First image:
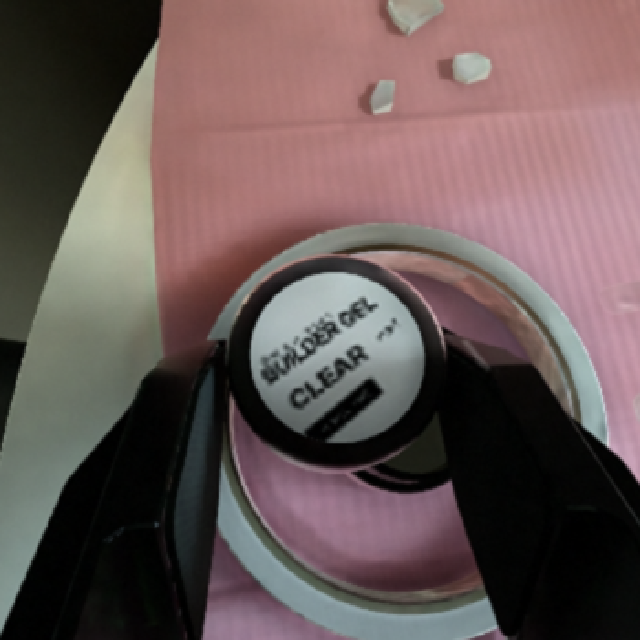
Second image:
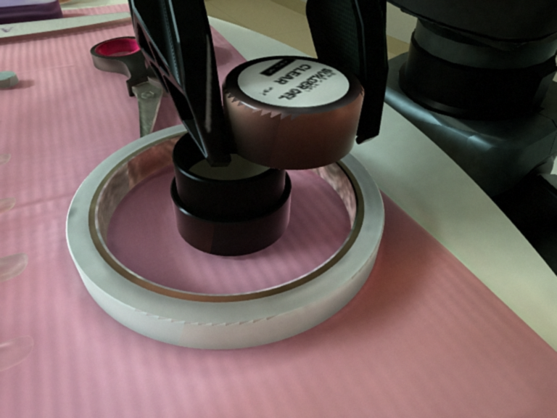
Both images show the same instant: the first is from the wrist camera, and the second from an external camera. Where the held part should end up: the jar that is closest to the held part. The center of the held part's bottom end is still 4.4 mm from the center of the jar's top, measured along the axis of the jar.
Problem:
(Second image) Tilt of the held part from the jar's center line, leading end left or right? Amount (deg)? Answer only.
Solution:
left, 1°
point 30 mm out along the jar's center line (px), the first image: (461, 363)
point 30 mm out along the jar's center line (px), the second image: (222, 42)
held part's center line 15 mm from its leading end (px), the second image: (292, 82)
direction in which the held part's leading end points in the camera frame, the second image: [-0.03, 0.75, 0.66]
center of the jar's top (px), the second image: (229, 148)
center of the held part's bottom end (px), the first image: (331, 374)
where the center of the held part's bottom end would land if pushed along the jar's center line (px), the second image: (288, 146)
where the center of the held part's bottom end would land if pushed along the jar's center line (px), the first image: (330, 378)
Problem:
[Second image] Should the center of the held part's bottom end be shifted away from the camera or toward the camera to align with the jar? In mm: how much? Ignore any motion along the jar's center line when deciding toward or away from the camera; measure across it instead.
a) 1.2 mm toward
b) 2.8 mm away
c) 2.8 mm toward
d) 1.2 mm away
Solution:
a
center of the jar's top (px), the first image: (414, 396)
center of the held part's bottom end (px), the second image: (289, 133)
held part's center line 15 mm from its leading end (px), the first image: (338, 355)
